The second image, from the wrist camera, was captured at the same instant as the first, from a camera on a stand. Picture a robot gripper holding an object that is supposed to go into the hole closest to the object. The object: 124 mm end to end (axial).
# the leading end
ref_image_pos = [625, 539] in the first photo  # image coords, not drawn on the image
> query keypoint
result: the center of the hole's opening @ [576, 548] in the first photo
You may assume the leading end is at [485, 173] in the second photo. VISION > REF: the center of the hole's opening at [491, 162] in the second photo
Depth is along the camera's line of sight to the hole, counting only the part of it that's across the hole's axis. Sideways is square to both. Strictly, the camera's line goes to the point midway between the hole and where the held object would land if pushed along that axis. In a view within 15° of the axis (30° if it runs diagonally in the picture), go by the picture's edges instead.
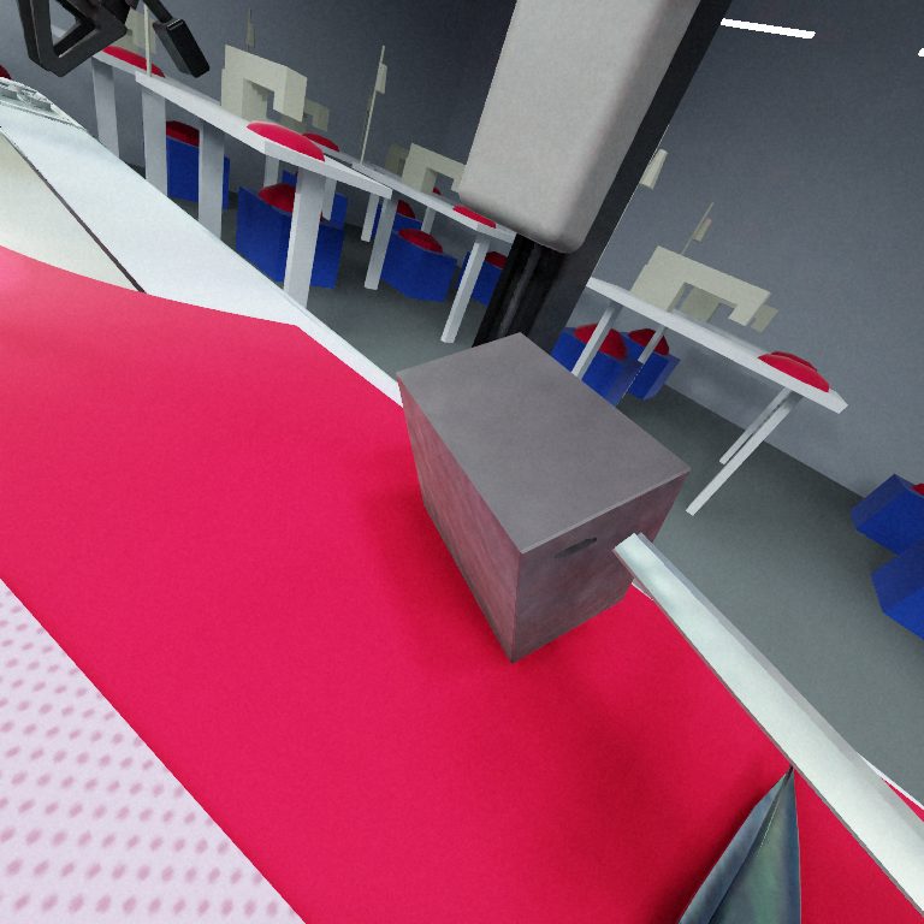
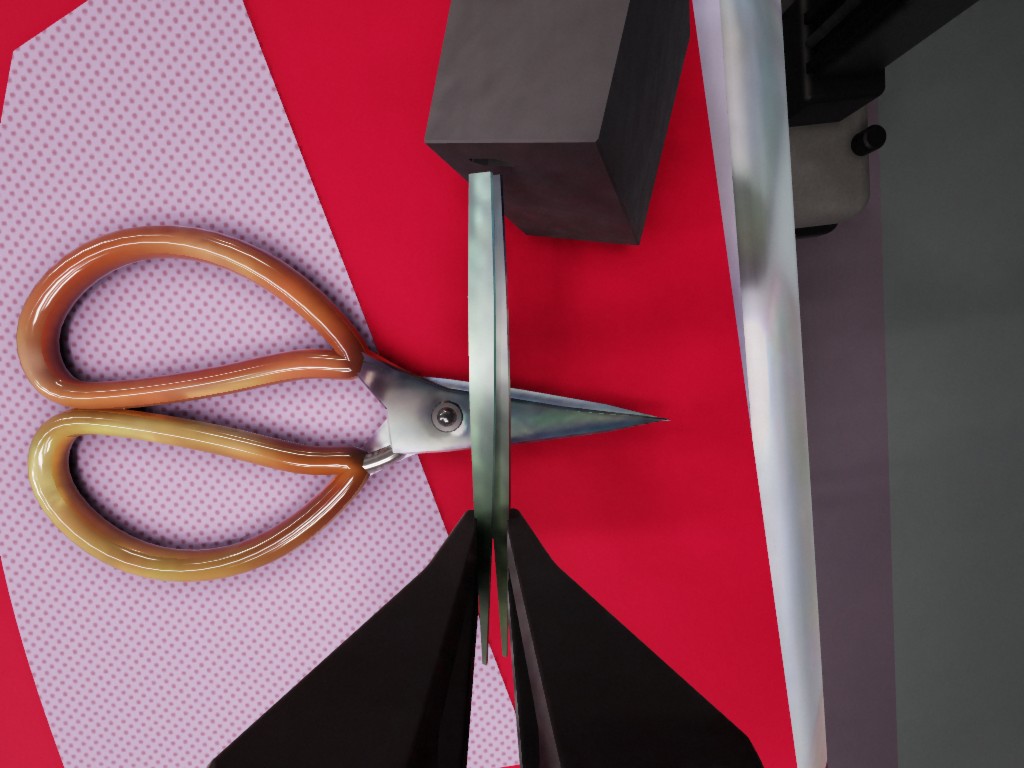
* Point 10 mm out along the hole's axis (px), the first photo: [611, 591]
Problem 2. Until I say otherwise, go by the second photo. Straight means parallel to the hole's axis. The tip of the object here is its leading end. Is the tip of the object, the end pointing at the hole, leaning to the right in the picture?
No
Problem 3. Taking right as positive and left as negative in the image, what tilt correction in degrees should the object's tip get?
14°
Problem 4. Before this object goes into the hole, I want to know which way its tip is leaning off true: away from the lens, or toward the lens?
Toward the lens
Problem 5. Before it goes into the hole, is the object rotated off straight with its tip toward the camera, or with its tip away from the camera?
It's rotated with its tip toward the camera.
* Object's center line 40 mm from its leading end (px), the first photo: [848, 785]
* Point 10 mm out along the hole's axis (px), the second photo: [481, 207]
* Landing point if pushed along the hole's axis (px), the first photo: [601, 514]
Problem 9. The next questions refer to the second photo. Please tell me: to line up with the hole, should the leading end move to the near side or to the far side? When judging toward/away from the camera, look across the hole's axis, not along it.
Far side
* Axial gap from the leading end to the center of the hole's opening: 6.0 mm
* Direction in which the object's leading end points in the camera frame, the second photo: [-0.01, -0.97, -0.24]
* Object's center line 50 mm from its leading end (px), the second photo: [489, 408]
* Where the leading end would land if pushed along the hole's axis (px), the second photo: [491, 142]
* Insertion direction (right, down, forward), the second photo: [0.22, -0.97, -0.08]
